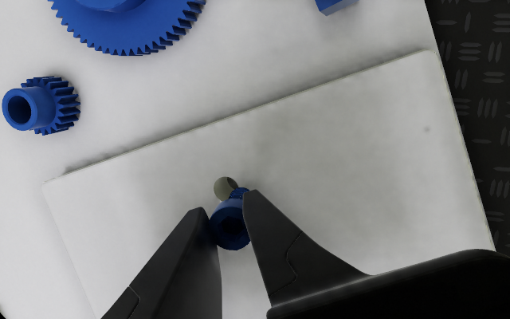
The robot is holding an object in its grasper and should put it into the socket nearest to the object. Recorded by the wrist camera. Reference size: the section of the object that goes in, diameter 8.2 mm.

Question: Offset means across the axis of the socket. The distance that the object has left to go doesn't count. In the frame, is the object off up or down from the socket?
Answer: down
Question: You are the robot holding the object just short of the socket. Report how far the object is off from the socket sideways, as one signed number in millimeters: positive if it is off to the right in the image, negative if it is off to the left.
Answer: +6.3 mm
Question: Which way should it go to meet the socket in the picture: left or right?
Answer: Left
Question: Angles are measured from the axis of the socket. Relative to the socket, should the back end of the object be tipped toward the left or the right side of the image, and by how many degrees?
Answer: Toward the left side, 11.5 degrees
